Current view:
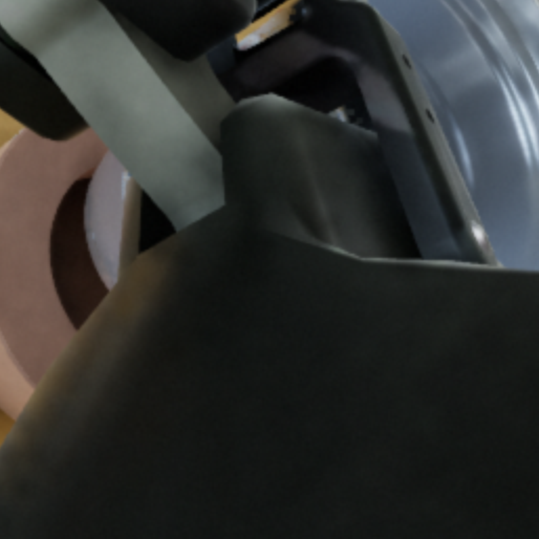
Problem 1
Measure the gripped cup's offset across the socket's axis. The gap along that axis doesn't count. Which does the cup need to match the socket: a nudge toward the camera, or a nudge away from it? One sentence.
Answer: It needs a nudge toward the camera.

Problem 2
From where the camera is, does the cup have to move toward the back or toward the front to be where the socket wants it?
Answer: front

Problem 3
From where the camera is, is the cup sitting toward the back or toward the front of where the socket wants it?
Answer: back

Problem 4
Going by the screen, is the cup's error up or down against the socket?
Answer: The error is up on the screen.

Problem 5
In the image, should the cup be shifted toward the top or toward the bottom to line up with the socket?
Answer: Toward the bottom

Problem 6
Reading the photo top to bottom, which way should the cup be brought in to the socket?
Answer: Toward the bottom
